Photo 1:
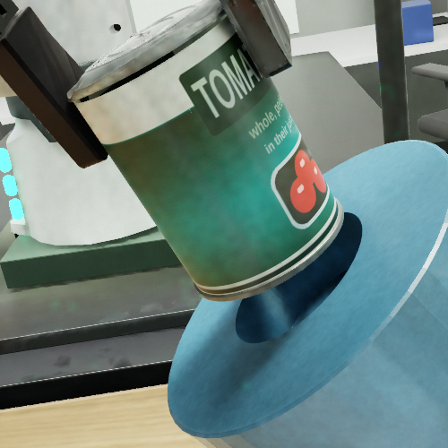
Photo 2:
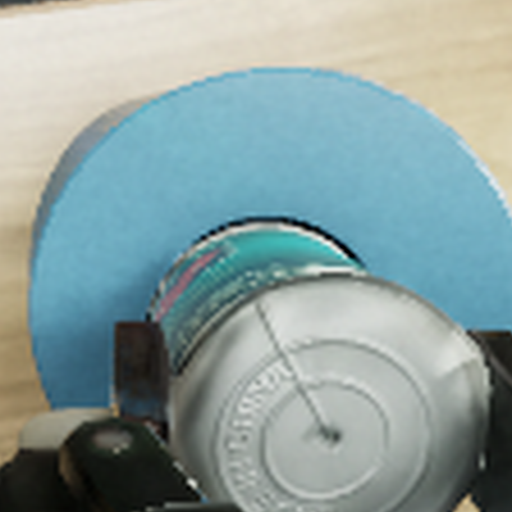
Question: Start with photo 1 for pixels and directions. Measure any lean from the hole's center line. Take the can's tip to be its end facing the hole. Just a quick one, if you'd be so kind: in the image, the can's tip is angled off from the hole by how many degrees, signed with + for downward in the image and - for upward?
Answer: +14°

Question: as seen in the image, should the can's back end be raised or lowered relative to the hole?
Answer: it should be lowered.

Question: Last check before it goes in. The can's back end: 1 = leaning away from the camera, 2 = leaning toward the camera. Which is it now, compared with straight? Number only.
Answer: 2

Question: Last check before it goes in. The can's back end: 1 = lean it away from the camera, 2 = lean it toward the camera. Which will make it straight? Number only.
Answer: 1
